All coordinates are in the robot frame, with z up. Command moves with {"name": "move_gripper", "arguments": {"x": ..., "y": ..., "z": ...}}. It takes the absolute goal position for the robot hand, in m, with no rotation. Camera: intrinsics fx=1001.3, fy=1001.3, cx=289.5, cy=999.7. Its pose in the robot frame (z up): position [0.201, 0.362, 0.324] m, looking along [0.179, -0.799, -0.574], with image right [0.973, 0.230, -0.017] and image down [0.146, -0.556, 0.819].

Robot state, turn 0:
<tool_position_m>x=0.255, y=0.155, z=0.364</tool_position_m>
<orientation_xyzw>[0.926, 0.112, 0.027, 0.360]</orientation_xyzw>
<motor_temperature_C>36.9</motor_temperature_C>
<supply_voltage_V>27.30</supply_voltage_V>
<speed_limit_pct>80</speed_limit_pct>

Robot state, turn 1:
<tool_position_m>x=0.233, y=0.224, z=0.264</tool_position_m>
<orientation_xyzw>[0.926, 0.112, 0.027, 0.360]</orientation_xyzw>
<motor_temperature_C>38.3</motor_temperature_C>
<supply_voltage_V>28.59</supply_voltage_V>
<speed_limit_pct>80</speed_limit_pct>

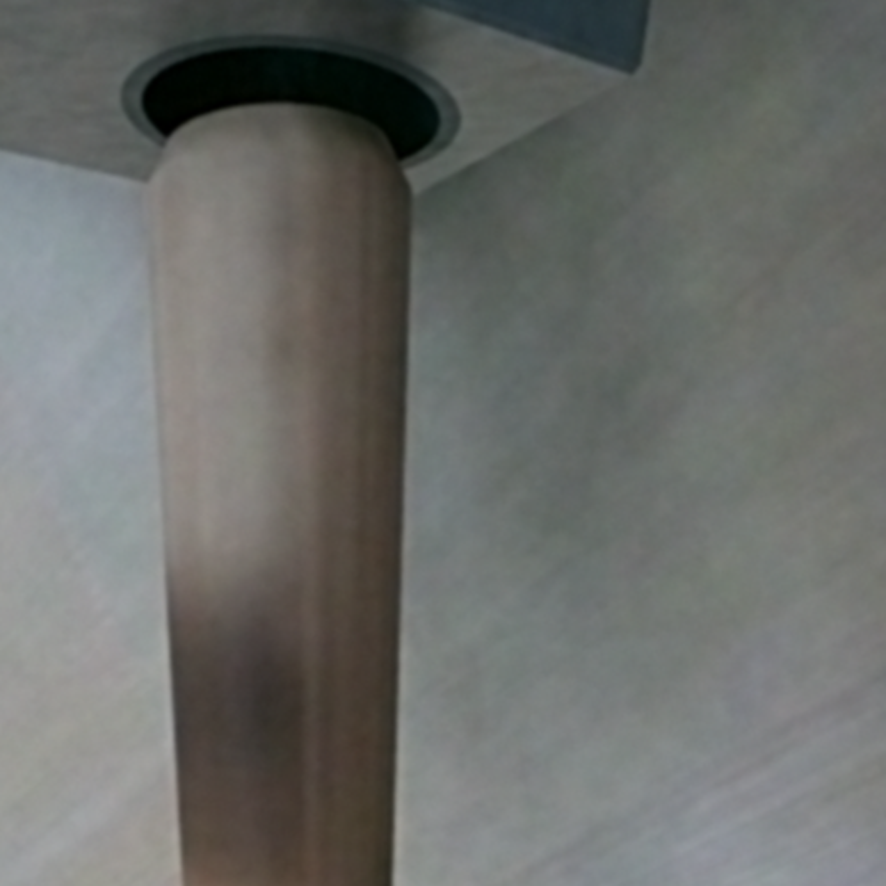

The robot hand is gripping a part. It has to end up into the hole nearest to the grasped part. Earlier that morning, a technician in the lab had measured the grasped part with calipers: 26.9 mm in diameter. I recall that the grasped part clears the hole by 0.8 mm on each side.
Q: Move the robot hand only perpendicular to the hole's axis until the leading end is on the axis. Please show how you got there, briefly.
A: Now at x=0.233, y=0.224, z=0.264
Move by x=0.001, y=0.002, z=0.002
x: 0.233 + 0.001 = 0.234
y: 0.224 + 0.002 = 0.226
z: 0.264 + 0.002 = 0.266
Answer: {"name": "move_gripper", "arguments": {"x": 0.234, "y": 0.226, "z": 0.266}}

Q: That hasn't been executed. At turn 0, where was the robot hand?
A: x=0.255, y=0.155, z=0.364

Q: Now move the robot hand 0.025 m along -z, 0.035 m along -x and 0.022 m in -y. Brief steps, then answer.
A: Now at x=0.233, y=0.224, z=0.264
Move by x=-0.035, y=-0.022, z=-0.025
x: 0.233 - 0.035 = 0.198
y: 0.224 - 0.022 = 0.202
z: 0.264 - 0.025 = 0.239
Answer: {"name": "move_gripper", "arguments": {"x": 0.198, "y": 0.202, "z": 0.239}}

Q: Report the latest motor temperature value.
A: 38.3 C
